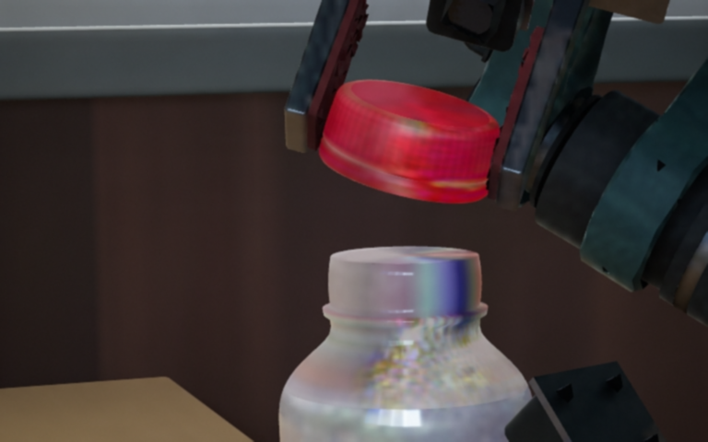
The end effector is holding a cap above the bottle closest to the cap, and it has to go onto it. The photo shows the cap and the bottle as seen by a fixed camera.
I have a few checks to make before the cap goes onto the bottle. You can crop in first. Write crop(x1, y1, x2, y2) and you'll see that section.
crop(270, 60, 540, 330)
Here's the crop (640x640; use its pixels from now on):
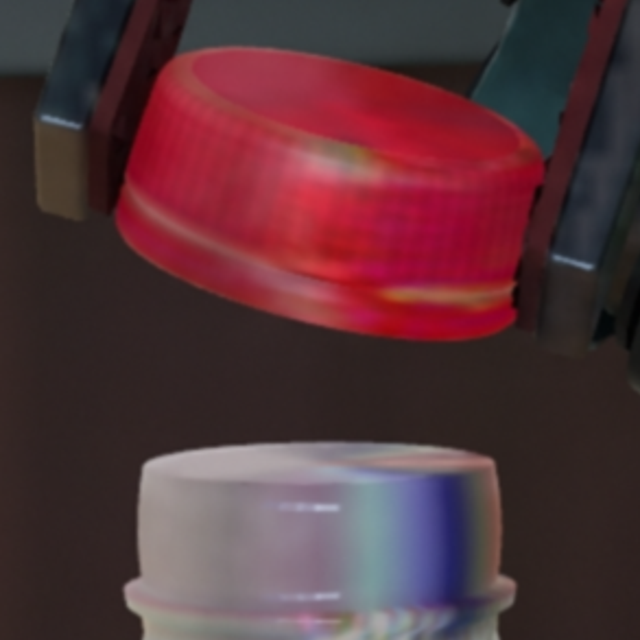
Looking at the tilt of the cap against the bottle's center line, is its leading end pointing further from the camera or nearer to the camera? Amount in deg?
11° further
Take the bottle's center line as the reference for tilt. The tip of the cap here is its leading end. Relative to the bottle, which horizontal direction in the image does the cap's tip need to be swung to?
Right
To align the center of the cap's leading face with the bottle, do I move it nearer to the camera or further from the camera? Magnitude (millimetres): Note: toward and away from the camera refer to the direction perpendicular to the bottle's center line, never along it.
5.0 mm further
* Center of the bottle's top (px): [318, 463]
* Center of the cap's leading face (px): [315, 267]
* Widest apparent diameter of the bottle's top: 357 px
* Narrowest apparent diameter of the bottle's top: 45 px
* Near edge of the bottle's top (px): [318, 487]
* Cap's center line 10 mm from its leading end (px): [338, 172]
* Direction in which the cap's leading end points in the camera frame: [-0.22, 0.93, 0.29]
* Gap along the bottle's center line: 20.3 mm
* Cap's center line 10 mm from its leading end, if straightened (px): [314, 167]
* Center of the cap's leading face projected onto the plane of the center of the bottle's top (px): [317, 470]
